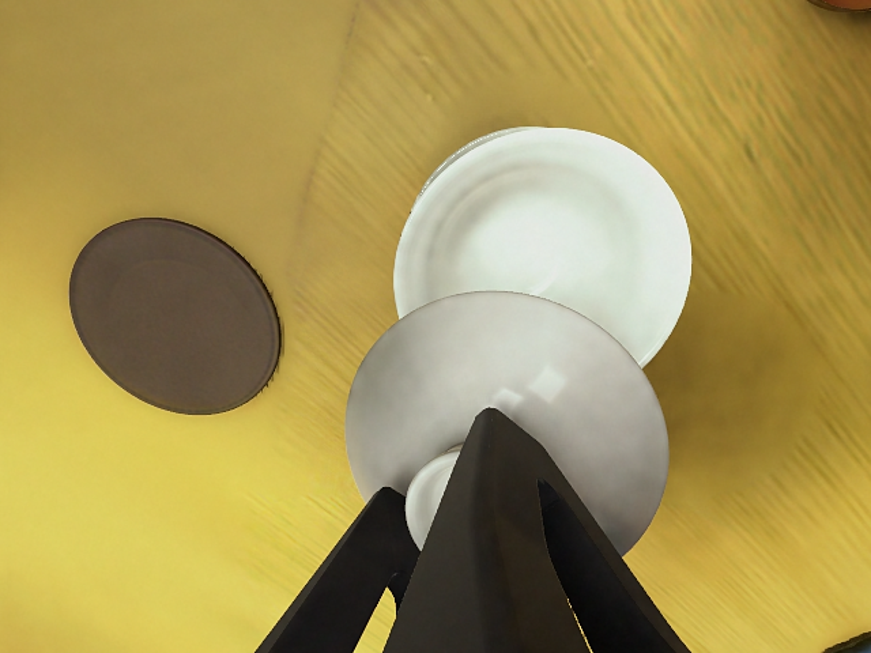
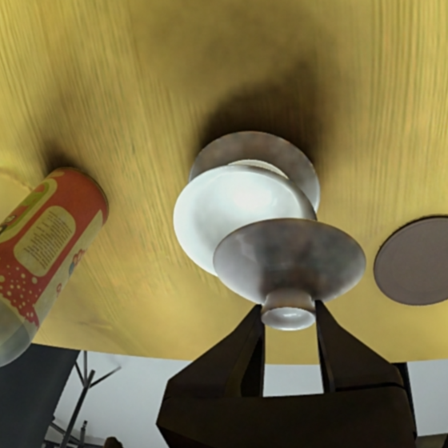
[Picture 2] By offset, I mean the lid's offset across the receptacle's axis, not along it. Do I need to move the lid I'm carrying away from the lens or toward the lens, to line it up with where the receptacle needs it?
I need to move it away from the lens.
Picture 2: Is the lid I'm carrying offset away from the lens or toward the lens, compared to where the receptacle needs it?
It's offset toward the lens.
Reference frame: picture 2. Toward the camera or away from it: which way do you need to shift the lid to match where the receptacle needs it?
Away
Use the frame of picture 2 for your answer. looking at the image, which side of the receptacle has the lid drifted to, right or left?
right
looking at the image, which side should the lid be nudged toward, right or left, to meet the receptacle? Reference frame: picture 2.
left
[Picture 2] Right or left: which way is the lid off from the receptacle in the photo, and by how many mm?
Right, 26.6 mm
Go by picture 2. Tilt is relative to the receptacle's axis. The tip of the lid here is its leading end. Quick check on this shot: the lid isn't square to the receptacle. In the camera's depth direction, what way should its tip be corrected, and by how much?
Away from the camera, 14°
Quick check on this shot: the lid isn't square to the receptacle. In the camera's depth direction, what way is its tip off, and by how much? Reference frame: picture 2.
Toward the camera, 14°
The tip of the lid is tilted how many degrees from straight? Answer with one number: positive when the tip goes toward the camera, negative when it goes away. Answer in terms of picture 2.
+14°
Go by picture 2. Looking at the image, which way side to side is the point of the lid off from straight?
Left
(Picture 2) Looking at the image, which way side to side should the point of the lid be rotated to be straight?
Right
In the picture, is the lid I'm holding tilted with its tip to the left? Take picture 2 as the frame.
Yes
